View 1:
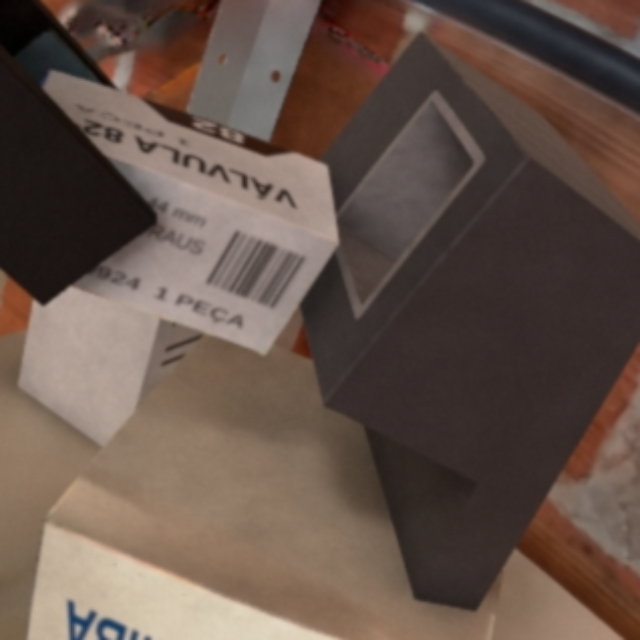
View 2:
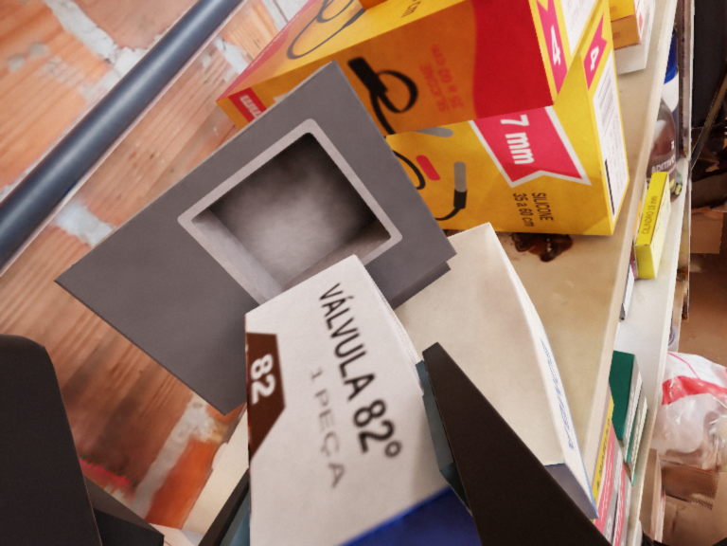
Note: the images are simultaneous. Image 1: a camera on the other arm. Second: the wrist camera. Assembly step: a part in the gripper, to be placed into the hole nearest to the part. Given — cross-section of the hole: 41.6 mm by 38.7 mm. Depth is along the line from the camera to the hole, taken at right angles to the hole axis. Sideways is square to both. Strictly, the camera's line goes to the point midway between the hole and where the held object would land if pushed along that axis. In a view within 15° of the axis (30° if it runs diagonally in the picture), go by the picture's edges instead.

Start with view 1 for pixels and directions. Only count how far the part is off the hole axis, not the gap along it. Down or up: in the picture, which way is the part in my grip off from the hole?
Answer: down
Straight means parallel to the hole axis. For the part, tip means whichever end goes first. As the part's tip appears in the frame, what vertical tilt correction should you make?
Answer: Tip tilted down
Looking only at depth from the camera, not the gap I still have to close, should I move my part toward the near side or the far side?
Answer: Toward the near side.
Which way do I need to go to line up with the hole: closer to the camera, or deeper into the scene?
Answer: Closer to the camera.
